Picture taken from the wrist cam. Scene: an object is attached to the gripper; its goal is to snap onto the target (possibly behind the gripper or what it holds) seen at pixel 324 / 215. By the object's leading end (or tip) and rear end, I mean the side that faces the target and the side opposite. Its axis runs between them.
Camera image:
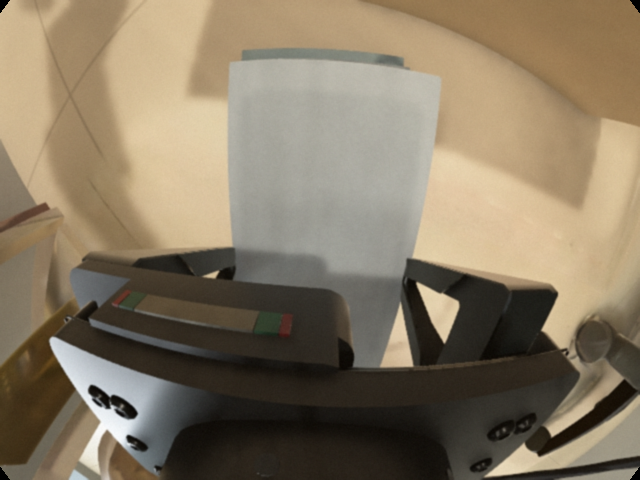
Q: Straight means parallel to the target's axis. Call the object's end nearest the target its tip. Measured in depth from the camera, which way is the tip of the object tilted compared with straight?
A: Toward the camera
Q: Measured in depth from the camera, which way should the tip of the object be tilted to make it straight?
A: Away from the camera
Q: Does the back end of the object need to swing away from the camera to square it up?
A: No
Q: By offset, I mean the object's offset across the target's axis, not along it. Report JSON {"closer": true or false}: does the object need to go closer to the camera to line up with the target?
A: {"closer": true}
